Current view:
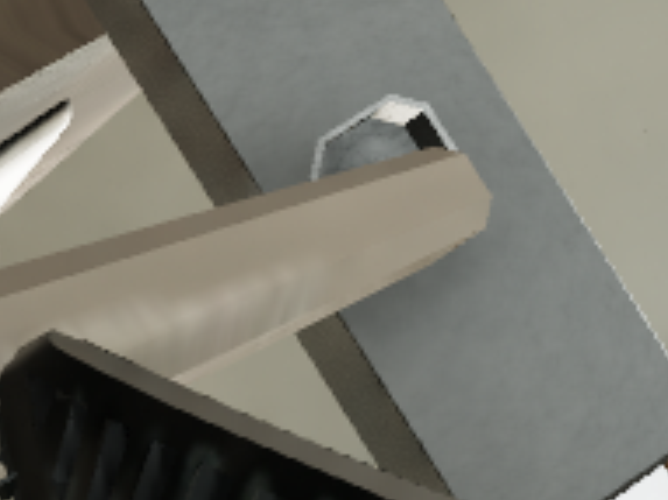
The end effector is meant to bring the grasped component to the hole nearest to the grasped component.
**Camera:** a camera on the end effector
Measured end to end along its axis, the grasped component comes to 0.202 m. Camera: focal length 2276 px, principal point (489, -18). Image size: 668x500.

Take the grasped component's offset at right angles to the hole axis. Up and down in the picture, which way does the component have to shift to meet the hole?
Up
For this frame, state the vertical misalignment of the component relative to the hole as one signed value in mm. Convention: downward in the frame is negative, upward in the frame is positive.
-4.8 mm
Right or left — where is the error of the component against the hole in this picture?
Right
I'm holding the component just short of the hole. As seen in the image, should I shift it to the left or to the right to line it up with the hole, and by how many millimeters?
To the left, 1.7 mm
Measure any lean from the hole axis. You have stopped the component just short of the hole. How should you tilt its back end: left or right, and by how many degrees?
Right, 23°
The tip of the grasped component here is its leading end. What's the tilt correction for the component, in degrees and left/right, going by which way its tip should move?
23° left
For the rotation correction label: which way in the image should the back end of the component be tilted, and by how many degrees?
Right, 23°
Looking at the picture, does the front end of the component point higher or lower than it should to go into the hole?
higher
